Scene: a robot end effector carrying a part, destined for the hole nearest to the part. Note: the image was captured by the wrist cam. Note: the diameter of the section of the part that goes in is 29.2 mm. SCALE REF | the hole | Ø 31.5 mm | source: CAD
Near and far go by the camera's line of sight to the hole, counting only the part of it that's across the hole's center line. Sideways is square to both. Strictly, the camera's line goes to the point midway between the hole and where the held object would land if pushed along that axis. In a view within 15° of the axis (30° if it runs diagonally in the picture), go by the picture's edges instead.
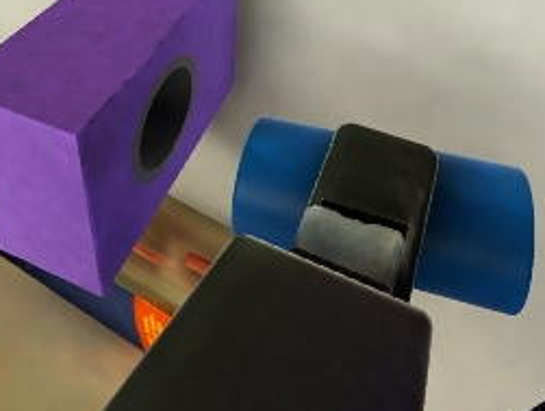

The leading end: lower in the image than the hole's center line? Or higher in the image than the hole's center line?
lower

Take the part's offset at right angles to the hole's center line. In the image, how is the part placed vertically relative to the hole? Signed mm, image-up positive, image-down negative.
-6.8 mm

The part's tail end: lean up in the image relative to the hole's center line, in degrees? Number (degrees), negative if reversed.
6

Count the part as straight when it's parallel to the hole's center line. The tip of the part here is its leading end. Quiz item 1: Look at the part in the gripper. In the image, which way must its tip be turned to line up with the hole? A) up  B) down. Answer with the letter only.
A

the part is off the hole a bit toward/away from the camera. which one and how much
toward, 19.5 mm

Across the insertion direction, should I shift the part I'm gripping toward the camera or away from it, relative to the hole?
I should shift it away from the camera.
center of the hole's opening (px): [167, 117]
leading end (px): [250, 175]
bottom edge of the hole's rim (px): [147, 171]
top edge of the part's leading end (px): [262, 115]
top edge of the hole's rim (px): [186, 67]
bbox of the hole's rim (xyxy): [139, 66, 191, 171]
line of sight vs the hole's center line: 69°

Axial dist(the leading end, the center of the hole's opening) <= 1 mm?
no
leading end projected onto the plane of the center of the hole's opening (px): [134, 133]
